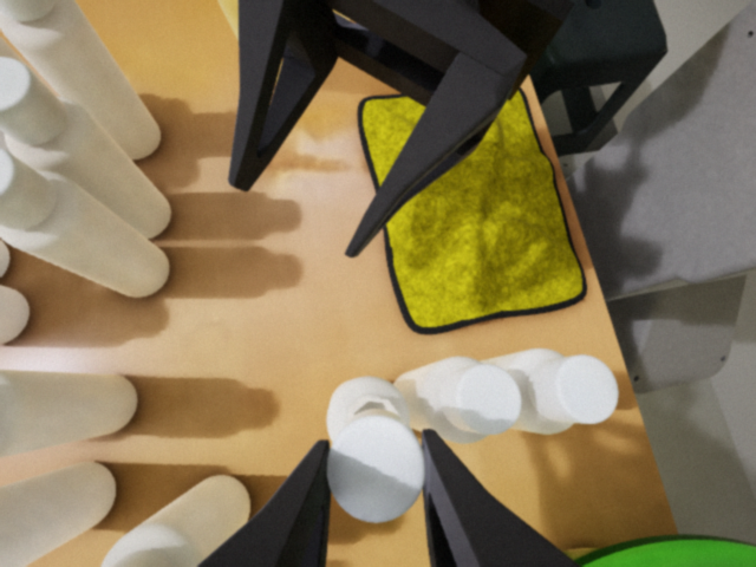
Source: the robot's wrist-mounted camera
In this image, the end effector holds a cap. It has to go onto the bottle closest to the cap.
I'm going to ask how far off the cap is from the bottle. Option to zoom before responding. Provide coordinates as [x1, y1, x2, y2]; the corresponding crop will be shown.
[310, 370, 460, 520]
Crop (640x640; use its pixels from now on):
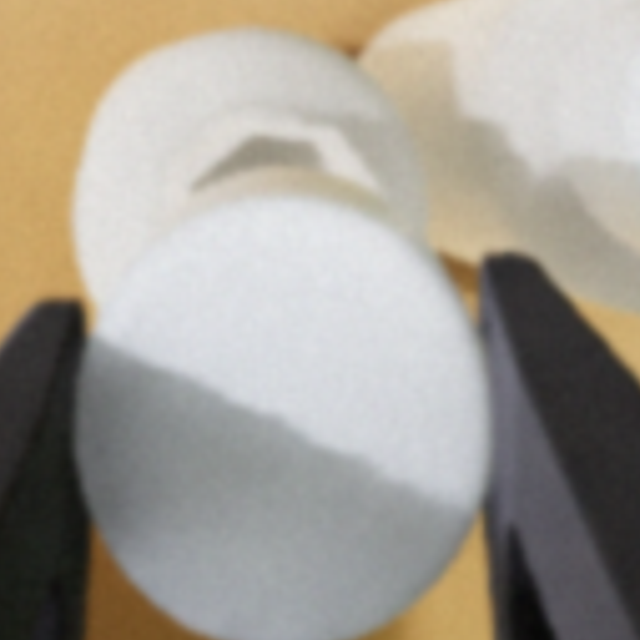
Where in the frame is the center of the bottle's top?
(280, 234)
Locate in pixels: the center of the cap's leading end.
(285, 353)
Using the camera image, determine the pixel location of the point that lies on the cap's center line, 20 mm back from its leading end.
(285, 411)
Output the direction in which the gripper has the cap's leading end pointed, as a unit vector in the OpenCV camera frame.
[0.00, 0.24, 0.97]
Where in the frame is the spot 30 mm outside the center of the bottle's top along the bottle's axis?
(322, 276)
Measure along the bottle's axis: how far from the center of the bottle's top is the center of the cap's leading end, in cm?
Can't tell exactly from nearly end-on: roughly 1.60 to 3.30 cm. A side view would help.
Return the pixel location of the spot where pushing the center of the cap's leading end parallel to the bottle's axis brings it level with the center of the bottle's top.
(255, 303)
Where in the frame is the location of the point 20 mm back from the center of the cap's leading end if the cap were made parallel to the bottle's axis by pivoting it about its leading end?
(319, 408)
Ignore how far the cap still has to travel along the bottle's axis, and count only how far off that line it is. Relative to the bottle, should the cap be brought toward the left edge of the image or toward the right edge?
It should be brought toward the right edge.
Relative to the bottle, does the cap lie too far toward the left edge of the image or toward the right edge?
It lies too far toward the left edge.
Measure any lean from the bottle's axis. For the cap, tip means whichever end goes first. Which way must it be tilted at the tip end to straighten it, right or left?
left
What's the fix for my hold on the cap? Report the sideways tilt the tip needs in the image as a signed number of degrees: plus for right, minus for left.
-6°
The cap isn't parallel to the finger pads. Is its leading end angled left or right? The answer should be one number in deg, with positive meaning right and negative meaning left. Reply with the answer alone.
0
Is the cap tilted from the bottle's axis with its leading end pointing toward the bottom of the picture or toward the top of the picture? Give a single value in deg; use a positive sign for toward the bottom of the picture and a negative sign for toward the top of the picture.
0
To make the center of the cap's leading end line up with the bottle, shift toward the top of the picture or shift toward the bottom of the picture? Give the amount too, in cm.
up, 0.55 cm
